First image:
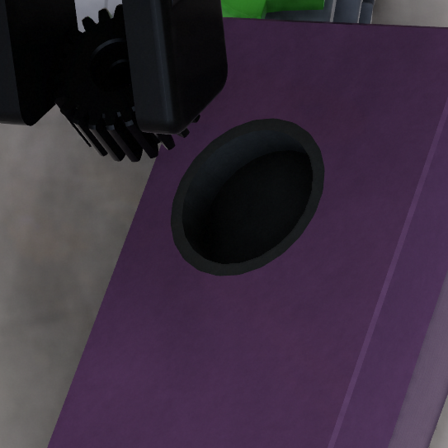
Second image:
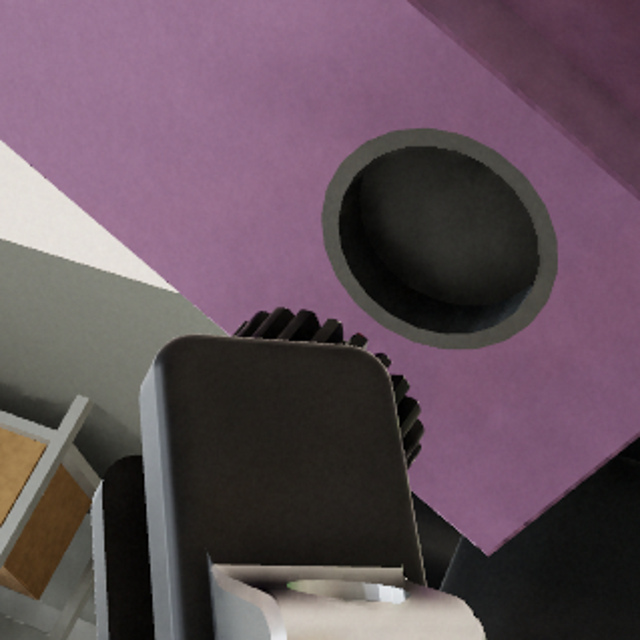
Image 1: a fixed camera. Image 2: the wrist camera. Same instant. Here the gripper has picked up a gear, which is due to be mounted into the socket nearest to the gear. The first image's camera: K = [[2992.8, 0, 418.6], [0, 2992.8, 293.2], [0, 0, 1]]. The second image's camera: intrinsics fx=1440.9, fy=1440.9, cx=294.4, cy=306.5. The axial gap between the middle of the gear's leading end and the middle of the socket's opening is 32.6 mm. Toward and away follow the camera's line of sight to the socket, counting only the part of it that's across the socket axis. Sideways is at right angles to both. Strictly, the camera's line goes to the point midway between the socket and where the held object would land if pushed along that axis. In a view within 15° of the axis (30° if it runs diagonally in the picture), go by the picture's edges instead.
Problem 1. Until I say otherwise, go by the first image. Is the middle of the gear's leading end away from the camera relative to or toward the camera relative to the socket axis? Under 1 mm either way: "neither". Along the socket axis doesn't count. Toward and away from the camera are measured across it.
neither
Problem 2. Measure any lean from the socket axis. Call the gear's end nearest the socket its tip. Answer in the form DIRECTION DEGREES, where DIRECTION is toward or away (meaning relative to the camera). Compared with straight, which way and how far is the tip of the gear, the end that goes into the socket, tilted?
away 11
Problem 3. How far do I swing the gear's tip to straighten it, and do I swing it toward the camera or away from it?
11°, toward the camera
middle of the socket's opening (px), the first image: (246, 196)
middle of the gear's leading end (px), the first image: (141, 100)
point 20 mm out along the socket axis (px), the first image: (183, 138)
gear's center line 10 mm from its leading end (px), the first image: (119, 70)
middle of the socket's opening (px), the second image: (436, 243)
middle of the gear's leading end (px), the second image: (328, 391)
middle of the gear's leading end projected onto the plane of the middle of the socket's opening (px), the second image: (434, 242)
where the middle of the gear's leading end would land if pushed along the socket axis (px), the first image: (246, 197)
